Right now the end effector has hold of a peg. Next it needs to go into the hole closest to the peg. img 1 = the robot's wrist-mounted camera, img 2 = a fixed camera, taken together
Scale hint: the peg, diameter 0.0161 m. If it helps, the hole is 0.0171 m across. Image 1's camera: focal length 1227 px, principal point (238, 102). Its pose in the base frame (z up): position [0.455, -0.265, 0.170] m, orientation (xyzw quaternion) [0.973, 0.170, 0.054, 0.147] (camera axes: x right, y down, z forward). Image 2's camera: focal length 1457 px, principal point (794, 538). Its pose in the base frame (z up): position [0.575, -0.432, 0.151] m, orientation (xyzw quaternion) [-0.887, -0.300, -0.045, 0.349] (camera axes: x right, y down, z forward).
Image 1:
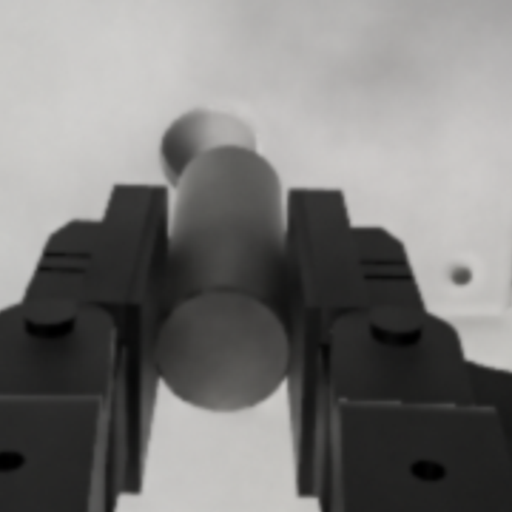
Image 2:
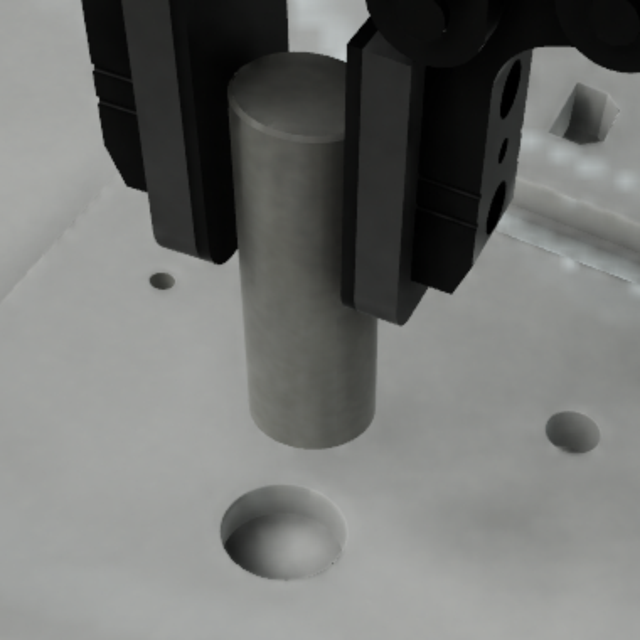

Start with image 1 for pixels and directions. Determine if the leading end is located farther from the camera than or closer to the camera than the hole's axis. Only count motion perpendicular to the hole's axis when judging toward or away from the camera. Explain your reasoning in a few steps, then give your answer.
Image 1: leading end at (229, 194), hole at (210, 154)
Image 2: leading end at (313, 407), hole at (284, 530)
Let g be the gap along the axis, d the offset away from image 1's camera, and s the offset to the right in image 1
s ≈ 2.3 mm
In image 1 it looks 6.3 mm out along the axis: 0.35 g + 0.94 d - 0.01 s = 6.3
In image 2 it looks 16.7 mm out along the axis: 0.6 g - 0.77 d - 0.22 s = 16.7
Solving: g = 25.2 mm, d = -2.7 mm
=> closer
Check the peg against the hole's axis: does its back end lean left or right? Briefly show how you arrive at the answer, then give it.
Leading end at (229, 194)
30 mm back along its center line: (225, 278)
If it were straight, that would be at (240, 281)
The difference has a component of 14.0 px left
At about 7.72 px/mm, that's 14.0 / 7.72 = 1.8 mm
Its back end leans asin(1.8 / 30) = 3° that way, so its leading end points right
=> left
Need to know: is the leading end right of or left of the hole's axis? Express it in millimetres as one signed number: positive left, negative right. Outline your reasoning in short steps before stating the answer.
Leading end at (229, 194), hole at (210, 154)
Gap along the axis ≈ 25.5 mm
Pushed straight in, it lands at (222, 139)
Its miss has a component of 13.6 px right
Scale that way ≈ 5.78 px/mm
Offset = 13.6 / 5.78 = 2.4 mm
=> -2.4
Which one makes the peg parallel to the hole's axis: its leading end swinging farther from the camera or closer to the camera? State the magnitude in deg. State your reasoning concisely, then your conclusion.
If it were straight, the peg would be seen about 22° from end-on
It's seen about 21° from end-on
Its back end leans 22 - 21 = 1° closer to the camera, so its leading end points farther from the camera
=> closer, 1°
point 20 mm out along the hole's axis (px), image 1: (214, 198)
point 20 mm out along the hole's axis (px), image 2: (288, 442)
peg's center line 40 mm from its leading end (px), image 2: (308, 164)
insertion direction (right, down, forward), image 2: [-0.29, 0.59, 0.75]
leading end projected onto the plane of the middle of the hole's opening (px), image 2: (306, 521)
